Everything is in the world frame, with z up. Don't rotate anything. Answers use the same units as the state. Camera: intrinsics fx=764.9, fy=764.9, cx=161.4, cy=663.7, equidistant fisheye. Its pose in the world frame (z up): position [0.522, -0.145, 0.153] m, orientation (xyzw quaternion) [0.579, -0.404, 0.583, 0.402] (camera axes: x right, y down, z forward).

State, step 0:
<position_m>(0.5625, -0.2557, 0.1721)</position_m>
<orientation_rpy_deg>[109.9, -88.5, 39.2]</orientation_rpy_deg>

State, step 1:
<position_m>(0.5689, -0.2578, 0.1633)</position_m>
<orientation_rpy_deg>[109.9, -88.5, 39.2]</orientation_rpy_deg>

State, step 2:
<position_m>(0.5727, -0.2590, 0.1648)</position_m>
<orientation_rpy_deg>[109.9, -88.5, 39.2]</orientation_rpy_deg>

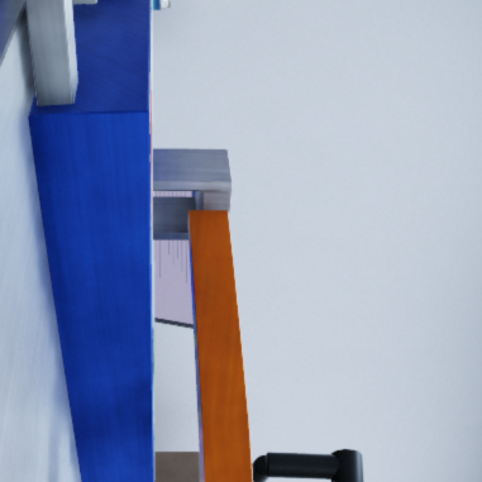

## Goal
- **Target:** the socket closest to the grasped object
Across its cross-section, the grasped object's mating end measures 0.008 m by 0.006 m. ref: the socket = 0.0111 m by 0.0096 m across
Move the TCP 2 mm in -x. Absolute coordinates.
(0.5707, -0.2590, 0.1648)
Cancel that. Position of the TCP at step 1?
(0.5689, -0.2578, 0.1633)
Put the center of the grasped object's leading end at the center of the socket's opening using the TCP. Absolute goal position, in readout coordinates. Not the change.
(0.5761, -0.2601, 0.1576)
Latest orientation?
[109.9, -88.5, 39.2]
